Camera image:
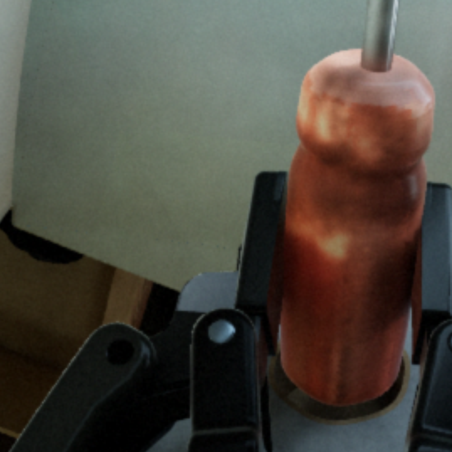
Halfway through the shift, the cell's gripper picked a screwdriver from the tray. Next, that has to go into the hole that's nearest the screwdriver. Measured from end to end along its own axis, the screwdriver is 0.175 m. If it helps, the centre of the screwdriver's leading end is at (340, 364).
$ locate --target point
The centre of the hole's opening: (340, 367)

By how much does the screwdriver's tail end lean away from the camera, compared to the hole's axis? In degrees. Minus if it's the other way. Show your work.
If it were straight, the screwdriver would be seen about 40° from end-on
It's seen about 39° from end-on
Its tail end leans 40 - 39 = 1° closer to the camera, so its leading end points farther from the camera
=> -1
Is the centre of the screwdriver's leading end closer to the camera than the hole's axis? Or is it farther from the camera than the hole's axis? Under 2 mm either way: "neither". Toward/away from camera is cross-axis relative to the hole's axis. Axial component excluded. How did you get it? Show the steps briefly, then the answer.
Leading end at (340, 364), hole at (340, 367)
Gap along the axis ≈ 0.6 mm
Pushed straight in, it lands at (340, 366)
Its miss has a component of 1.0 px farther from the camera
Scale that way ≈ 2.74 px/mm
Offset = 1.0 / 2.74 = 0.4 mm
=> neither
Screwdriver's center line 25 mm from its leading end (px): (346, 301)
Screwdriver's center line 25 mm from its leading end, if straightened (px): (345, 299)
